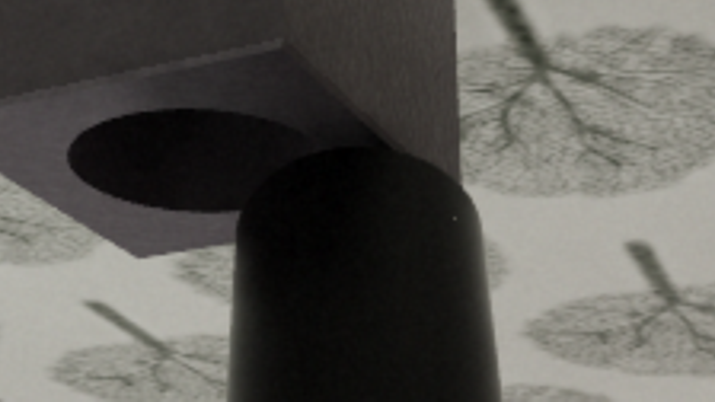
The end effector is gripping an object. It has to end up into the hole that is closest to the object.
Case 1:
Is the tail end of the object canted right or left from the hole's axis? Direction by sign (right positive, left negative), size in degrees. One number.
0

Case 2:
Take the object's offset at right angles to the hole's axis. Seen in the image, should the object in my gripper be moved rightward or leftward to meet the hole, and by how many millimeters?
Leftward, 13.5 mm

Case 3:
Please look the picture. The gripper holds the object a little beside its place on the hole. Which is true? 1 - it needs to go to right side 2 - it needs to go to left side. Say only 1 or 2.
2

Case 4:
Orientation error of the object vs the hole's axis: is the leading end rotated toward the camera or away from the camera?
Away

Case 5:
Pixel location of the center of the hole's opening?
(198, 164)

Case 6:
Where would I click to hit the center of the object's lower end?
(358, 240)

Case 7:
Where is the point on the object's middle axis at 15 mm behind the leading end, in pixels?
(363, 384)

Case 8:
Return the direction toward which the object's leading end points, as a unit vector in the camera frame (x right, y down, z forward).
[0.01, -0.51, 0.86]

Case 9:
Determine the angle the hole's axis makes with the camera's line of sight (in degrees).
67 degrees

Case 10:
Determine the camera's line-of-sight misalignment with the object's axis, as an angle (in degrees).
44 degrees

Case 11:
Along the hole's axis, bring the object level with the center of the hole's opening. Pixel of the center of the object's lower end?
(358, 171)

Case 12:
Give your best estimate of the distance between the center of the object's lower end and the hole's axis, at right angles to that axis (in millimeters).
13.5 mm
